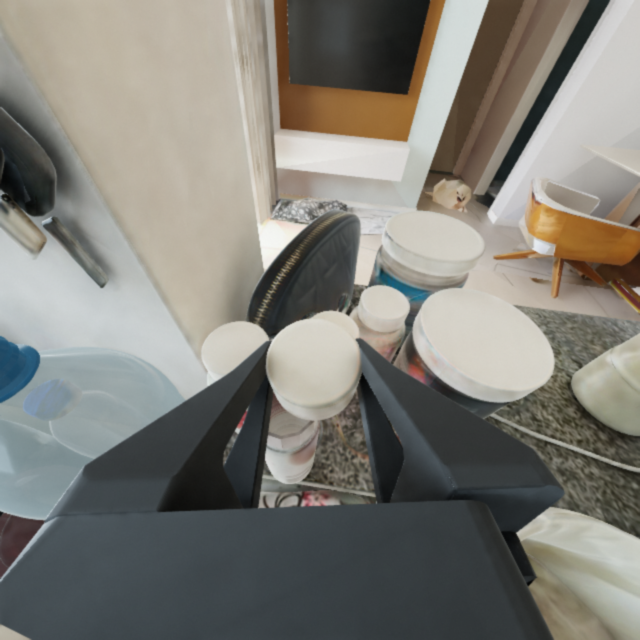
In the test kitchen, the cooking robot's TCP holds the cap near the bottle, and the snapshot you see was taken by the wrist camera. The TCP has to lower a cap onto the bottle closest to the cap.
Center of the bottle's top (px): (285, 402)
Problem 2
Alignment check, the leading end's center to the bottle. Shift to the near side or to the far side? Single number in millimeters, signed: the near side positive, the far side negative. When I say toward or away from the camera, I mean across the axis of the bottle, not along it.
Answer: 6.3
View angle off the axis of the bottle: 22.7 degrees
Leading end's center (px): (314, 377)
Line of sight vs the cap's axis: 20.8 degrees
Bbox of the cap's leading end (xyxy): [273, 341, 356, 421]
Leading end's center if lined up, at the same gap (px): (283, 390)
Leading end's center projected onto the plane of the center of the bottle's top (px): (313, 389)
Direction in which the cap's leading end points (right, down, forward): [0.00, 0.56, 0.83]
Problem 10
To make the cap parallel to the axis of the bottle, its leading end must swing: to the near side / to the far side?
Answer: Near side
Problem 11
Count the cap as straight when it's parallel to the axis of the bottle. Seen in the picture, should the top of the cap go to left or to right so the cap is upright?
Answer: right
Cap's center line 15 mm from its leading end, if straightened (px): (316, 360)
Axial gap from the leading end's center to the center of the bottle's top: 12.9 mm
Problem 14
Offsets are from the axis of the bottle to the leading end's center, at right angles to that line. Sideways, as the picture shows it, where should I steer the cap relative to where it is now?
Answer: Further left
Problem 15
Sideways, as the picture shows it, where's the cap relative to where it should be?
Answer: Too far right
